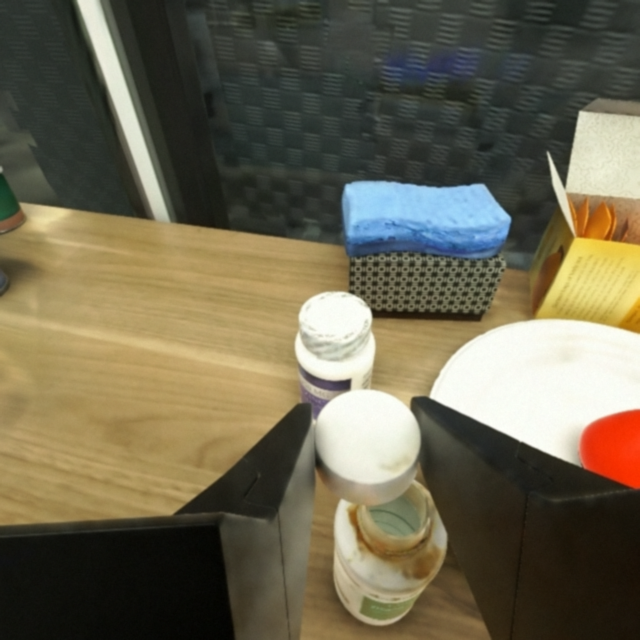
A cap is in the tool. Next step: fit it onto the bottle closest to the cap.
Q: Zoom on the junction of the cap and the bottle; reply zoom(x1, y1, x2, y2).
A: zoom(250, 340, 530, 620)
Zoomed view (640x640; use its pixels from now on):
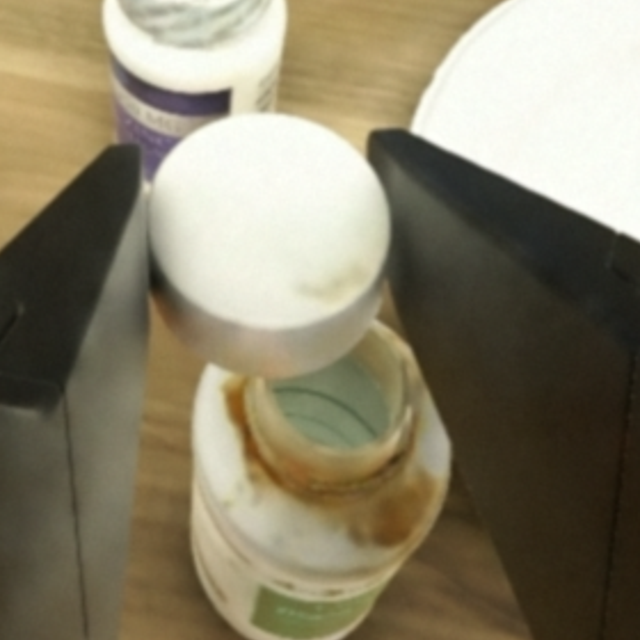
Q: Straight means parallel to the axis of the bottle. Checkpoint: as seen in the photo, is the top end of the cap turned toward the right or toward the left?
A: left
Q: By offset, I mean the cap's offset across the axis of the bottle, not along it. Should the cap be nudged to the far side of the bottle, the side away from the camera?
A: Yes
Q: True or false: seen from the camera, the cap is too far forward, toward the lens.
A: True
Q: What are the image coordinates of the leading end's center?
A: [263, 260]
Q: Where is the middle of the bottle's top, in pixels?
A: [335, 376]
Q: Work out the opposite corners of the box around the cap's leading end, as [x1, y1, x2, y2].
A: [146, 162, 383, 380]
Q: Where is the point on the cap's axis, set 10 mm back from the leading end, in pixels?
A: [266, 212]
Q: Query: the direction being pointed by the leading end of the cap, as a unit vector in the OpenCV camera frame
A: [0.05, 0.75, 0.67]
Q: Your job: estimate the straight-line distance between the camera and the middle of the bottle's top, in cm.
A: 15.2 cm
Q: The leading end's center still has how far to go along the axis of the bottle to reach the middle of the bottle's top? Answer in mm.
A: 40.8 mm
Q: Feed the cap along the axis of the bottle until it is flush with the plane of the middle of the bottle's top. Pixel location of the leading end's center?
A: [247, 389]
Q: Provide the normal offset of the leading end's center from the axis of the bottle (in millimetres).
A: 13.4 mm
